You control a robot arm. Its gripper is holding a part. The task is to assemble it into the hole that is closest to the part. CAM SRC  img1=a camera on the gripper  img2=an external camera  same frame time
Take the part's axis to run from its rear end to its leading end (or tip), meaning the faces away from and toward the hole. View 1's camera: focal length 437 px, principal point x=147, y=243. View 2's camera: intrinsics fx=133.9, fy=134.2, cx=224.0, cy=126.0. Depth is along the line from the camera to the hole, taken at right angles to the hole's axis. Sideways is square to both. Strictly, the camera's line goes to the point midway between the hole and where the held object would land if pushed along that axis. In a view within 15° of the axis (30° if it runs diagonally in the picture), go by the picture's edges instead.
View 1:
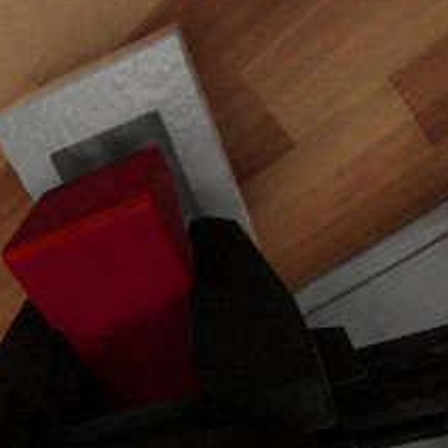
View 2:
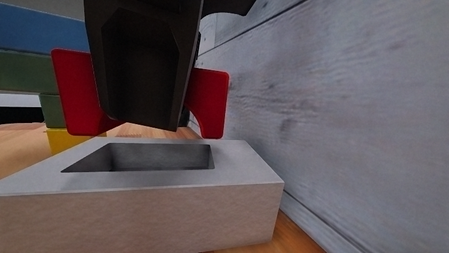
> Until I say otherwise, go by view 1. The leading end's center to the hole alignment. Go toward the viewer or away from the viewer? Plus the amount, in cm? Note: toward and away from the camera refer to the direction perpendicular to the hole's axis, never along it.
Toward, 0.25 cm
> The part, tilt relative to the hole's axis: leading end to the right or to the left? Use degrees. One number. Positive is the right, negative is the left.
-1
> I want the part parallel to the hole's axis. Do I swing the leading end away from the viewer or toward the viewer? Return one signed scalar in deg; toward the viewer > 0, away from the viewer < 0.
0
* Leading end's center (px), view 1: x=152, y=266
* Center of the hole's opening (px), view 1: x=148, y=230
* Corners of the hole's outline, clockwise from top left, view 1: x=47, y=155, x=157, y=108, x=235, y=295, x=142, y=323
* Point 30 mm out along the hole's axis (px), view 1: x=139, y=295
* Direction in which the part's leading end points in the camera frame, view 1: [0.06, -0.50, 0.86]
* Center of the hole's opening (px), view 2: x=156, y=154
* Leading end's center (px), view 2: x=162, y=129
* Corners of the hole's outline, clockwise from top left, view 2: x=58, y=172, x=109, y=142, x=209, y=144, x=215, y=169
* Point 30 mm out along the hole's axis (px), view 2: x=154, y=97
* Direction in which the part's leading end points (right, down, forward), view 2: [-0.10, 0.97, 0.23]
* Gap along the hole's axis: 1.41 cm
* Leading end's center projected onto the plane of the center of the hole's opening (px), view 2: x=162, y=153
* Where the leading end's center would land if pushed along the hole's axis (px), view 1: x=155, y=239
